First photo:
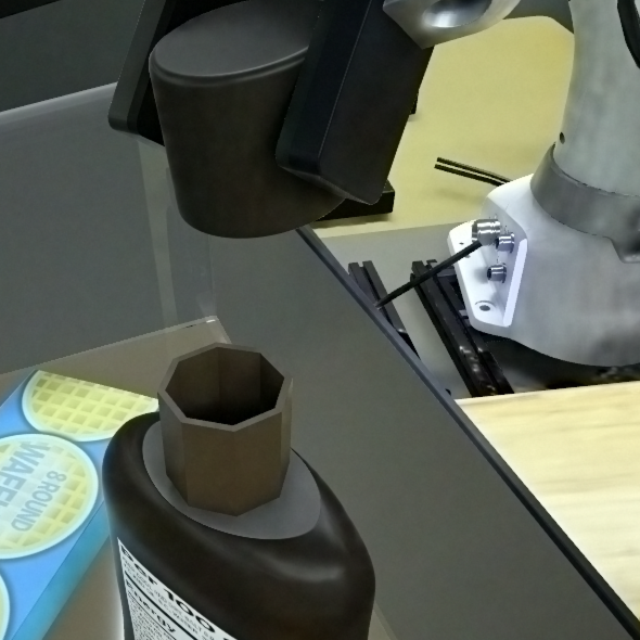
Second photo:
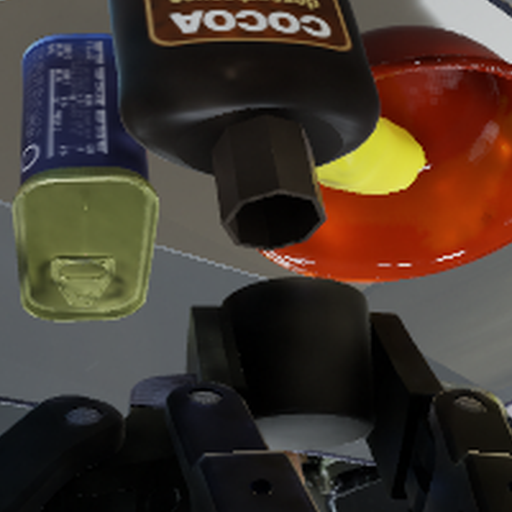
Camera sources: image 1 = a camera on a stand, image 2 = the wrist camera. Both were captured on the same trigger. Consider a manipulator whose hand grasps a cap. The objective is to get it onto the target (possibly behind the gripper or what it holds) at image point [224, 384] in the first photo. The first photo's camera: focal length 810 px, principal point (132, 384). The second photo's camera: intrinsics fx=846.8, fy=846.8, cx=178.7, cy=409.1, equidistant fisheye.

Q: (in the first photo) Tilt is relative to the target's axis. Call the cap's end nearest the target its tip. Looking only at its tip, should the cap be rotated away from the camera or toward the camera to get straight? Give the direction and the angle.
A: Toward the camera, 2°
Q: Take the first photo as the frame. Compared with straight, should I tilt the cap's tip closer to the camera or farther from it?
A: Closer to the camera.
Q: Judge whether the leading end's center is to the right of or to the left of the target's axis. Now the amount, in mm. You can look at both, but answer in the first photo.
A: Right, 8 mm
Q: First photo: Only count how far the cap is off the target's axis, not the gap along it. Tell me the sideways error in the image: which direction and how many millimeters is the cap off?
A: Right, 8 mm
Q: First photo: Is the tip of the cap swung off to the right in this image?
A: Yes.
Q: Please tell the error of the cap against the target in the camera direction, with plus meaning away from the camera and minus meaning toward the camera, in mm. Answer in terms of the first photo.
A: +14 mm
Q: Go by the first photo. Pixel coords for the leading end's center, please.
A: (264, 188)
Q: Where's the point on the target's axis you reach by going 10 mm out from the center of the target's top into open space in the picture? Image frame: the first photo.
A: (222, 342)
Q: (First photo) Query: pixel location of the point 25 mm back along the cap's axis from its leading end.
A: (241, 44)
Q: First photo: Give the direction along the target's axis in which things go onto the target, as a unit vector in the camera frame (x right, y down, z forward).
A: [0.10, 0.74, 0.66]
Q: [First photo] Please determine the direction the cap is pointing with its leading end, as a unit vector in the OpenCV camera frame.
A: [0.25, 0.71, 0.66]
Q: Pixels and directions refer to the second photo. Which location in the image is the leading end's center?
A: (293, 307)
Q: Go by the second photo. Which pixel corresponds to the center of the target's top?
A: (274, 222)
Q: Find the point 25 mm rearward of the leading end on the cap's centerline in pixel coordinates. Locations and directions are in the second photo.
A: (298, 427)
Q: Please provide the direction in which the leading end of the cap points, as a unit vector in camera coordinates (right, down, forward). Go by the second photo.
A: [0.01, -0.96, 0.28]
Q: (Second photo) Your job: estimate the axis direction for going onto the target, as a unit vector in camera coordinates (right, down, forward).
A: [-0.09, -0.92, 0.39]
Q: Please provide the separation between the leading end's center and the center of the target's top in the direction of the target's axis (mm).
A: 32 mm
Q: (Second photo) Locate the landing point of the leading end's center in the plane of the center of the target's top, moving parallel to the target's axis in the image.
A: (271, 181)
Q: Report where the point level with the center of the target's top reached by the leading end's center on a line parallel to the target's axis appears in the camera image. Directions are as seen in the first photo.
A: (264, 336)
